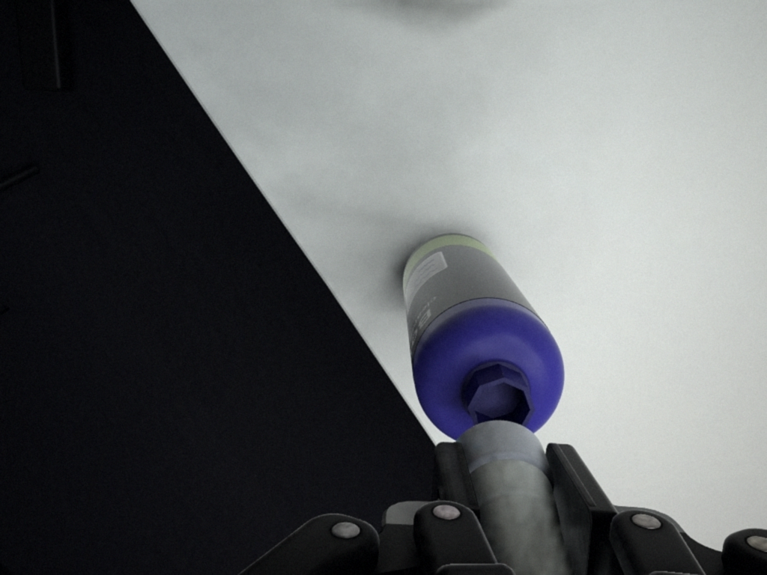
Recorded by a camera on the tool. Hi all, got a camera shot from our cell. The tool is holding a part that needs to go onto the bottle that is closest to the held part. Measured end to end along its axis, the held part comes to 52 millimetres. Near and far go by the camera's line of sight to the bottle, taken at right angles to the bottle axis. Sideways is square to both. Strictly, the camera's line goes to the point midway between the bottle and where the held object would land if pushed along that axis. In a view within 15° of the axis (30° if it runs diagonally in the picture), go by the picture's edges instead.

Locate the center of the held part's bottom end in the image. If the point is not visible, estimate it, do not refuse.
(495, 460)
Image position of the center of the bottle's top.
(501, 408)
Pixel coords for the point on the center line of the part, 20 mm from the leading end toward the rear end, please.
(508, 512)
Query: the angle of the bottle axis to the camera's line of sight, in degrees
27
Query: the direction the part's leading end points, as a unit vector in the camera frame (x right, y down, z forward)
[0.01, -0.36, 0.93]
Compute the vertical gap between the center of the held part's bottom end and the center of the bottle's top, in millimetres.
23.9
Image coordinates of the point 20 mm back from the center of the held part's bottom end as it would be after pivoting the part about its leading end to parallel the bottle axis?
(510, 504)
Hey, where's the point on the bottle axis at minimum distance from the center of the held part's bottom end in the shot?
(517, 448)
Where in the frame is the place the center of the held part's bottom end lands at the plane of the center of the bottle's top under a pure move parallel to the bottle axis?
(482, 418)
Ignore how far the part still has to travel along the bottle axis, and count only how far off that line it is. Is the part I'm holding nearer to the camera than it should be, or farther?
It's farther than it should be.
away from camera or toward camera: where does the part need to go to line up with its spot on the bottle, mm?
toward camera, 1.3 mm
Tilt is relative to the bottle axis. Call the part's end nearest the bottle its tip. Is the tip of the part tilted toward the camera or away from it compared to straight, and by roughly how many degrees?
Toward the camera, 5°
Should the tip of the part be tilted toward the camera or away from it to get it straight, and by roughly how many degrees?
Away from the camera, 5°
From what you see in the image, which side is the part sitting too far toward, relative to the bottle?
The left
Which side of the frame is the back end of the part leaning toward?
Left
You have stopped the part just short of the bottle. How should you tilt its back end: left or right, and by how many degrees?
Right, 3°
